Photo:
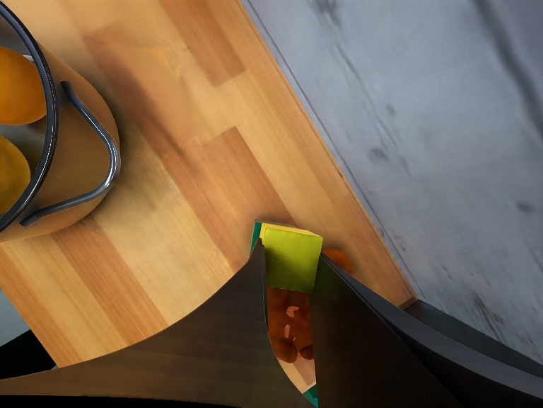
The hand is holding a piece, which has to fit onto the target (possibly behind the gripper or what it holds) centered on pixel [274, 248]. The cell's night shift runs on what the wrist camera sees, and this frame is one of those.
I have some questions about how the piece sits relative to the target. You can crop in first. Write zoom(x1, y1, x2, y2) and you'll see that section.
zoom(210, 180, 330, 300)
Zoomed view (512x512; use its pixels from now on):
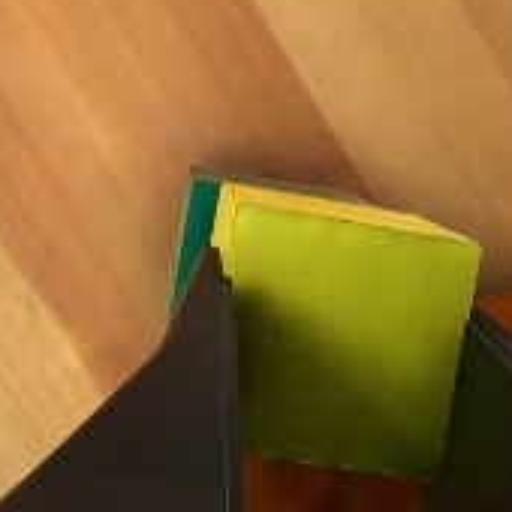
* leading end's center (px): x=303, y=294
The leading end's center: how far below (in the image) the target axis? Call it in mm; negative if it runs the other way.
-0.3
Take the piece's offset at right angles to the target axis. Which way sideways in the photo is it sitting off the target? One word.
right
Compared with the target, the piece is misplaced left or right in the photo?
Right
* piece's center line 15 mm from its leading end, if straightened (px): x=319, y=318
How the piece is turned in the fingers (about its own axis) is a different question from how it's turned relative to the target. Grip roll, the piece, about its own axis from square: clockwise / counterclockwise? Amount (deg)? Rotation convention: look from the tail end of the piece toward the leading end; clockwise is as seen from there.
1° counterclockwise
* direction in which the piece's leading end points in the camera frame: [-0.10, 0.00, 0.99]
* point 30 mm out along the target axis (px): x=302, y=346
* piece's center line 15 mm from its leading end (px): x=320, y=317
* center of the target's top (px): x=274, y=293
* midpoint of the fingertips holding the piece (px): x=315, y=287
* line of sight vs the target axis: 13°
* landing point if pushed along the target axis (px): x=301, y=291
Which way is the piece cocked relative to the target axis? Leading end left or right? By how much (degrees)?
0°
